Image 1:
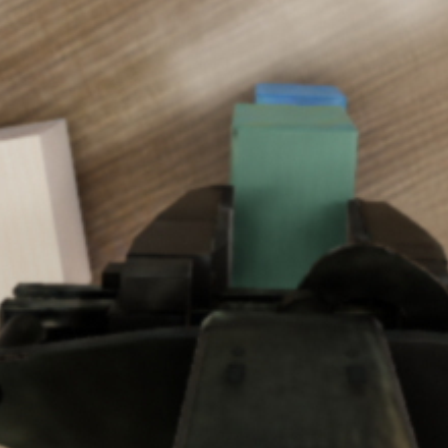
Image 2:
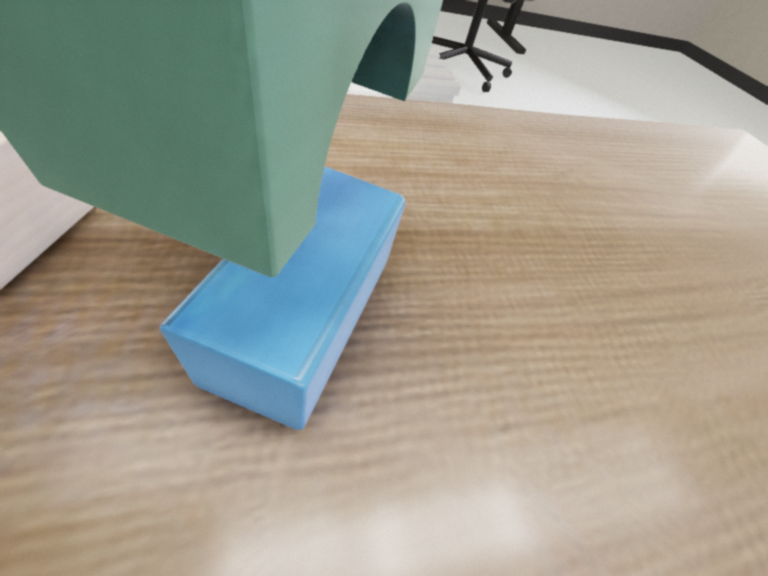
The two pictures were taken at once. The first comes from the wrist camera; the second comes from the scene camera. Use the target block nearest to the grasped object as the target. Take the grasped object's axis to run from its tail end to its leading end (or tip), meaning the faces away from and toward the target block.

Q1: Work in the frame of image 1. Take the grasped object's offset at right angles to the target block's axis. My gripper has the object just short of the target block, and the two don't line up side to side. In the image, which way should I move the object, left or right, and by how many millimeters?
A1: Right, 4.2 mm
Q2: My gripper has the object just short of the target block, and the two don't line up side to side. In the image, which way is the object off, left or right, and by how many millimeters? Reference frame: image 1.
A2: Left, 4.2 mm
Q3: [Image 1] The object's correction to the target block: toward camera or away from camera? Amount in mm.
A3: Away from camera, 1.8 mm.
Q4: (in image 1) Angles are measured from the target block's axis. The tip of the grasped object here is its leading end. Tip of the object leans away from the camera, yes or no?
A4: No
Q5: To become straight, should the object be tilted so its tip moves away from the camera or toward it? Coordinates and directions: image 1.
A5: It should be tilted so its tip moves away from the camera.
